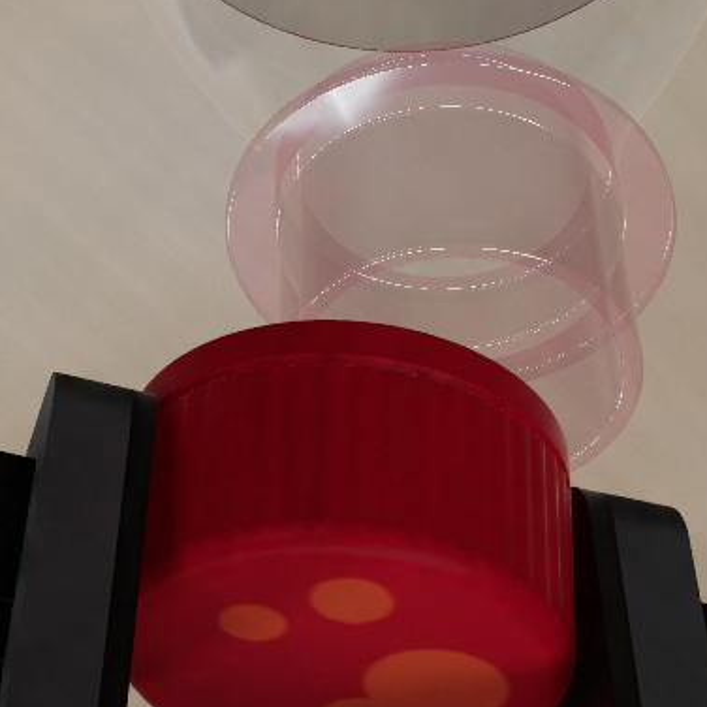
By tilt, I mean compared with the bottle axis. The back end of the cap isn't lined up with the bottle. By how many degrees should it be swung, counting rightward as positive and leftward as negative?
+2°
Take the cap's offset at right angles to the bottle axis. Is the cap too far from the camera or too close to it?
Too far from the camera, by 1.5 mm.
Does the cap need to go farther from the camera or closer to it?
Closer to the camera, by 1.5 mm.
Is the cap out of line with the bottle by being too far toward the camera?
No
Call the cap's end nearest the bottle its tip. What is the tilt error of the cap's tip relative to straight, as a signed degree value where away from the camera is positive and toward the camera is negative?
-7°
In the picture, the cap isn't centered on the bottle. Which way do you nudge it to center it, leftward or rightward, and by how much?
Rightward, 7.7 mm
